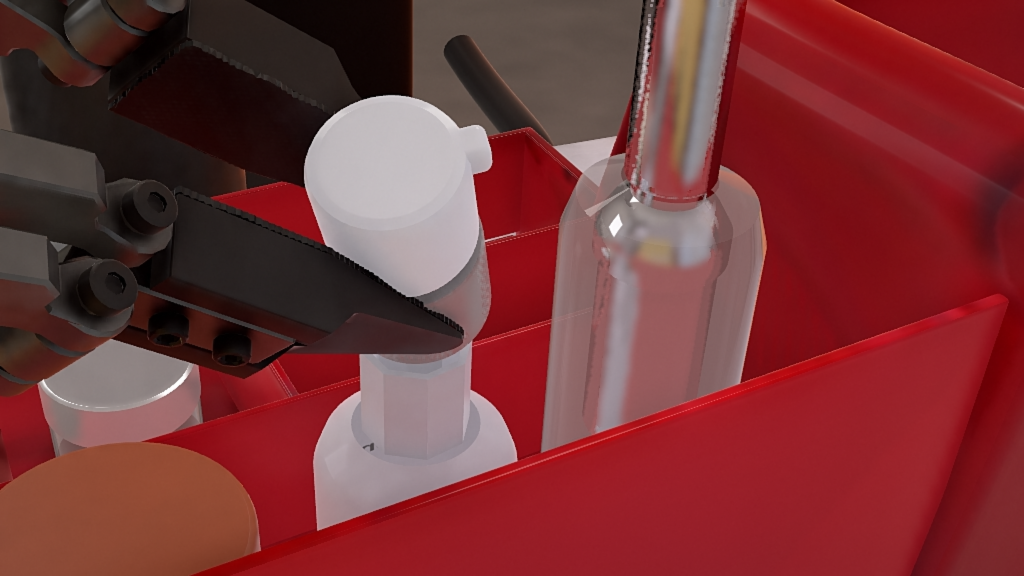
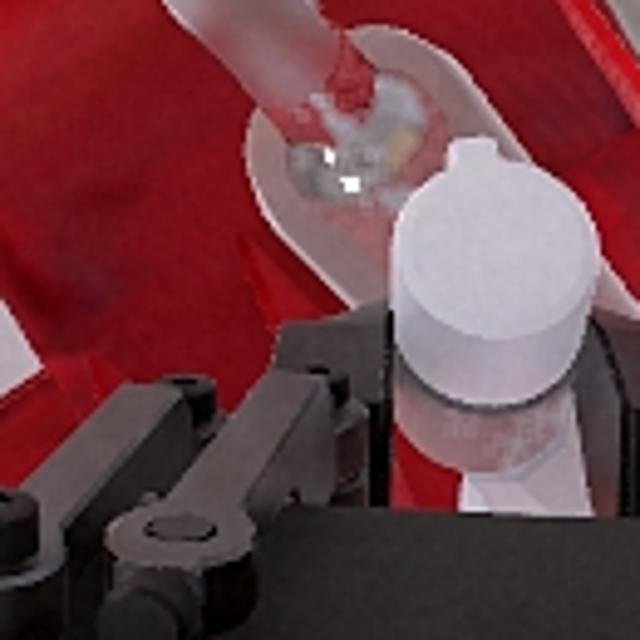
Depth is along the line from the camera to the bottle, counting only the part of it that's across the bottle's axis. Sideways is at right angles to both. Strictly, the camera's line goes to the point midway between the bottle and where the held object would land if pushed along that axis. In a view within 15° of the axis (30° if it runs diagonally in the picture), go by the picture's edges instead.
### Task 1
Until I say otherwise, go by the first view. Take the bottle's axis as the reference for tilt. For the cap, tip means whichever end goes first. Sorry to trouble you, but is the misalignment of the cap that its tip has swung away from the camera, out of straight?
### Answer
Yes

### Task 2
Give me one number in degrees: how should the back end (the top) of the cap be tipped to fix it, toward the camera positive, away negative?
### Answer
-27.2°

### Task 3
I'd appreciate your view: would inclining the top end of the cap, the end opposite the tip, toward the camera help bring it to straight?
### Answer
No

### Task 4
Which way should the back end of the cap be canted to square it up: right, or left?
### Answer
It should be canted right.

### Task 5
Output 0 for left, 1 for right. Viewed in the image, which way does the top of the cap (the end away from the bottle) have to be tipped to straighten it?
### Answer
1
